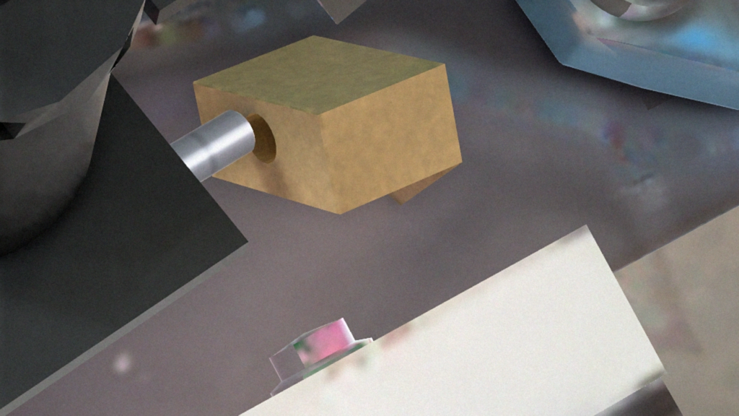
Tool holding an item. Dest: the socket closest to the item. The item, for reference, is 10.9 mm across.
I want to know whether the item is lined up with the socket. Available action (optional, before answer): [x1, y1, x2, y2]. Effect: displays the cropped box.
[170, 60, 310, 200]
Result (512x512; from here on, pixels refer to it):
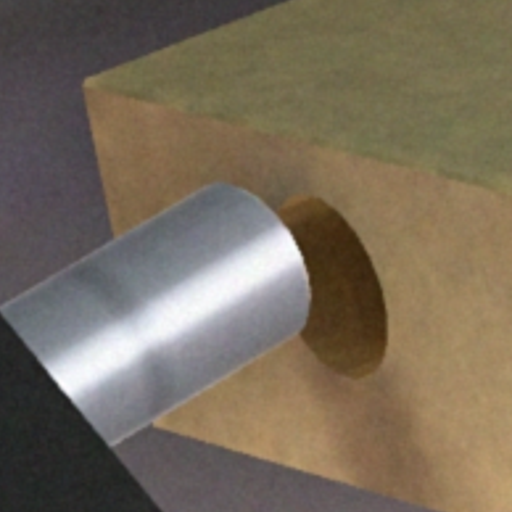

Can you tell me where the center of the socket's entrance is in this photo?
x=329, y=287

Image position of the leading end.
x=259, y=255

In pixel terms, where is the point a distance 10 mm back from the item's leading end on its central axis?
x=139, y=327

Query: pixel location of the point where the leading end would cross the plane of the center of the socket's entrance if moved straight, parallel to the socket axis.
x=294, y=241

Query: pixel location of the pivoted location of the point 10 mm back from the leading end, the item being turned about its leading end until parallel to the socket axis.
x=129, y=307

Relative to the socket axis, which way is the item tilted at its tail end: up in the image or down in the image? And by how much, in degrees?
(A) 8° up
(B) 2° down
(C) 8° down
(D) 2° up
C

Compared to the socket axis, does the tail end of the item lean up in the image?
no

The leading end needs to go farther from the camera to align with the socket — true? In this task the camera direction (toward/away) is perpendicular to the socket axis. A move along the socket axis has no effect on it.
no

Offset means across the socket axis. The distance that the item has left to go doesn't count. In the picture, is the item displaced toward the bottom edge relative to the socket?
No

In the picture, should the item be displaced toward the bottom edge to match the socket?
Yes

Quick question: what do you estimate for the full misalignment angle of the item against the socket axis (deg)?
8
